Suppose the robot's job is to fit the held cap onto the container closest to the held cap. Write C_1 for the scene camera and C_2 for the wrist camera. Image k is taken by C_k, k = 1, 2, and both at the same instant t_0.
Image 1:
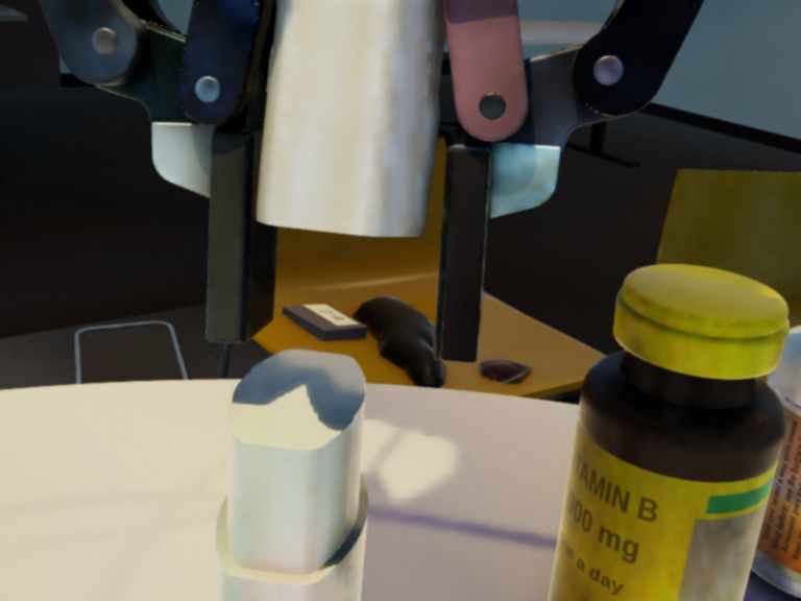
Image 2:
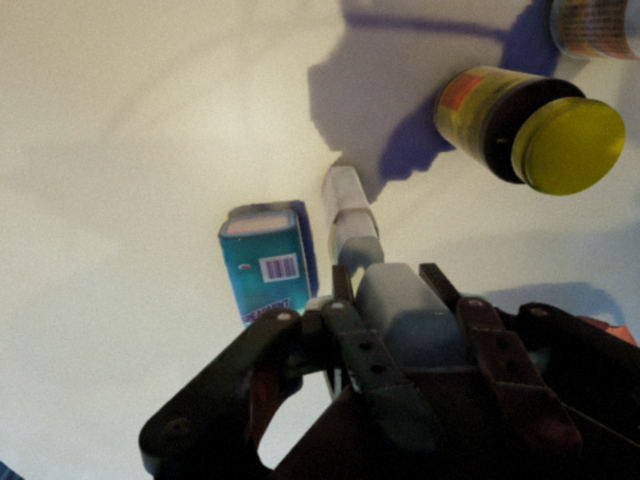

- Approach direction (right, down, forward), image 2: [-0.05, -0.50, 0.86]
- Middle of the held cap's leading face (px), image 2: (387, 314)
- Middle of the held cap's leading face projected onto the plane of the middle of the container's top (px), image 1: (333, 393)
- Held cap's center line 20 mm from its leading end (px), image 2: (400, 339)
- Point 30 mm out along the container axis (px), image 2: (371, 311)
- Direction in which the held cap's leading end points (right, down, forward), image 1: [-0.11, 0.99, 0.11]
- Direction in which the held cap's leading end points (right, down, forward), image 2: [-0.05, -0.25, 0.97]
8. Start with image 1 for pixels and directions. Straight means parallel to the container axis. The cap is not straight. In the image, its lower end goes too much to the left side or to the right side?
left
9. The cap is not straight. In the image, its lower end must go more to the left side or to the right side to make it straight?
right
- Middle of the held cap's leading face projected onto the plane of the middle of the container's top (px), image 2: (373, 268)
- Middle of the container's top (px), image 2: (360, 271)
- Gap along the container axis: 33.4 mm
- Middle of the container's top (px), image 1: (300, 393)
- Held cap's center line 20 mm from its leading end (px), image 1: (354, 113)
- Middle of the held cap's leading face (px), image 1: (342, 227)
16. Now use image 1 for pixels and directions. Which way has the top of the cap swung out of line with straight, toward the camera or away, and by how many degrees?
Away from the camera, 15°
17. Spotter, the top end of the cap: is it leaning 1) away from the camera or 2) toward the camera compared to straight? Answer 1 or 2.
1
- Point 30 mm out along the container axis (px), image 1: (306, 243)
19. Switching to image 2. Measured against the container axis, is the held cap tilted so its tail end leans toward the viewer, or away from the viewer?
Toward
